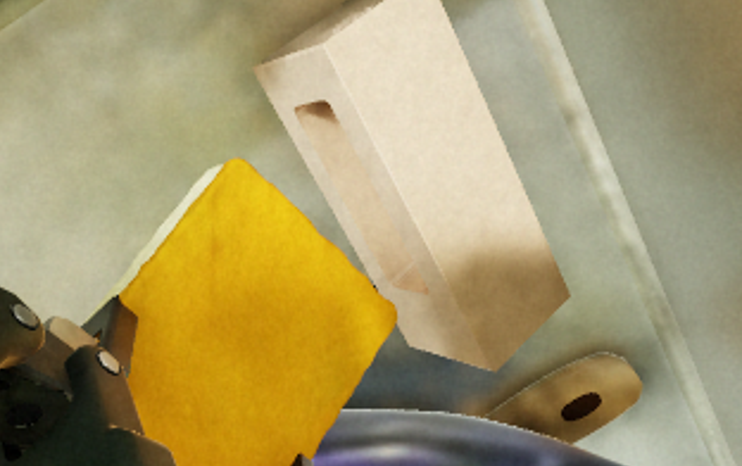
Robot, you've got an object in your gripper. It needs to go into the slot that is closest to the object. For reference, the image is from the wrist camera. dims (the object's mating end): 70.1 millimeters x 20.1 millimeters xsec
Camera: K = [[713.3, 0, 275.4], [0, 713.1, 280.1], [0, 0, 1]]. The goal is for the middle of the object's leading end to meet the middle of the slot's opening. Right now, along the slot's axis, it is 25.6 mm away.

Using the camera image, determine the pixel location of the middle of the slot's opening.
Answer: [362, 202]
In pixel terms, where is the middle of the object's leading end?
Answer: [311, 237]
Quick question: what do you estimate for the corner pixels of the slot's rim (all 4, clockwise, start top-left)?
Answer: [290, 106], [327, 98], [432, 295], [391, 287]
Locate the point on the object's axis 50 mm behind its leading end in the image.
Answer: [212, 378]
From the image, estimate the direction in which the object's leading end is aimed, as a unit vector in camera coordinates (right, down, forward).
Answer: [0.55, -0.77, 0.33]
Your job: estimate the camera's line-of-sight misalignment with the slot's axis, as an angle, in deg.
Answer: 63°
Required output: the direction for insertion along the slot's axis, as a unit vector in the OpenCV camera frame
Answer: [0.74, -0.60, 0.31]
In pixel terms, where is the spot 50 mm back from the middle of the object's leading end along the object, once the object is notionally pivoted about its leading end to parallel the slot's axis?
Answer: [177, 347]
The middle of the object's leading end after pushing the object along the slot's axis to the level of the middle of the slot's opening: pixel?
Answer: [373, 188]
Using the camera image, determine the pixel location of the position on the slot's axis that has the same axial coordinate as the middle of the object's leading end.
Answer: [303, 250]
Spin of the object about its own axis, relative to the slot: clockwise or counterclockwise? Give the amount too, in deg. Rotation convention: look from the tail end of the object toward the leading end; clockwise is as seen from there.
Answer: Counterclockwise, 5°
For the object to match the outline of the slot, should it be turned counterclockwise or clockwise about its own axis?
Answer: Clockwise
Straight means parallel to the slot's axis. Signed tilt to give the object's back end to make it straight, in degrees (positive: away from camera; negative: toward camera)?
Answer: +2°
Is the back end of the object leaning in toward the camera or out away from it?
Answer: toward
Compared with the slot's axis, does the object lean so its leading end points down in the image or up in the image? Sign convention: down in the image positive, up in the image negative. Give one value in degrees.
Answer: -14
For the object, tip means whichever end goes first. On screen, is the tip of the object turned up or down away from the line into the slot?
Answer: up
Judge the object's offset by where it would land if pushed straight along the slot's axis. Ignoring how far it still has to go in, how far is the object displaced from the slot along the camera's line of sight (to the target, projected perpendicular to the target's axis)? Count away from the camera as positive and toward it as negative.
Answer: -11.1 mm
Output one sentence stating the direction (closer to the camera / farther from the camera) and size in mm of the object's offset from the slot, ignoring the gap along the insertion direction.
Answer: The object is 11.1 mm closer to the camera.
